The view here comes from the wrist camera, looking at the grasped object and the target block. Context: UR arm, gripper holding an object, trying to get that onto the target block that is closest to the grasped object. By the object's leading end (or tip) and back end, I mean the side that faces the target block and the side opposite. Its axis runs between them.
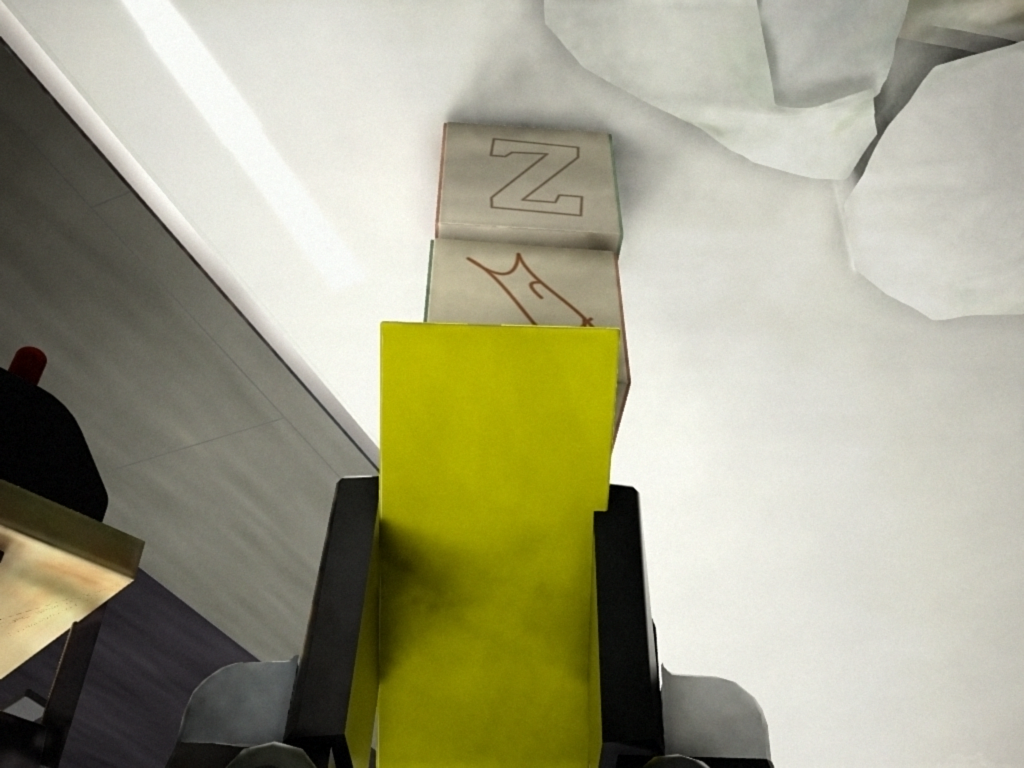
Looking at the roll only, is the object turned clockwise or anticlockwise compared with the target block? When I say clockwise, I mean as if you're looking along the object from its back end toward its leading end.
anticlockwise

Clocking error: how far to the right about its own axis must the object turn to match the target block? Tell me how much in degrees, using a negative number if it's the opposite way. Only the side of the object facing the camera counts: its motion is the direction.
3

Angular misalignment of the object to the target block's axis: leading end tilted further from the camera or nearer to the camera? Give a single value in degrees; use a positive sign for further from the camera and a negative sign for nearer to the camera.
10

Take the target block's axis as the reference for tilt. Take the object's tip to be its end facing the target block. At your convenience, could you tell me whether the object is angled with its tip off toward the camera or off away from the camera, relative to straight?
Away

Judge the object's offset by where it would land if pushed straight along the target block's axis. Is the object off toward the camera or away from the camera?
toward the camera

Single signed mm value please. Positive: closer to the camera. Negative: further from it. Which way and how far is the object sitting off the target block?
2.3

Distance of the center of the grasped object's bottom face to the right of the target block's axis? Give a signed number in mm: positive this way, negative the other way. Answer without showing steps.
-3.2

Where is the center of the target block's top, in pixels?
[516, 441]

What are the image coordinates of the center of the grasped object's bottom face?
[494, 499]

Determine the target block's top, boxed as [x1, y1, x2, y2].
[413, 368, 634, 504]

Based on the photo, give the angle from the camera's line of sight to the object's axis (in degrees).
44 deg

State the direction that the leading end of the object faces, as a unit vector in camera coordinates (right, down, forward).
[0.01, -0.61, 0.79]

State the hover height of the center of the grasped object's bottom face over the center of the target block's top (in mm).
12.6 mm

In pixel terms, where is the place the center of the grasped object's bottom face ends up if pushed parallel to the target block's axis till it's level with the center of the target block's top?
[495, 432]

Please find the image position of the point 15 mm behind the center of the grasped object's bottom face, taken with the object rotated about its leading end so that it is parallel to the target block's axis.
[492, 591]

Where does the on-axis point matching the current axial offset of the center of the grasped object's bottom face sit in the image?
[516, 509]
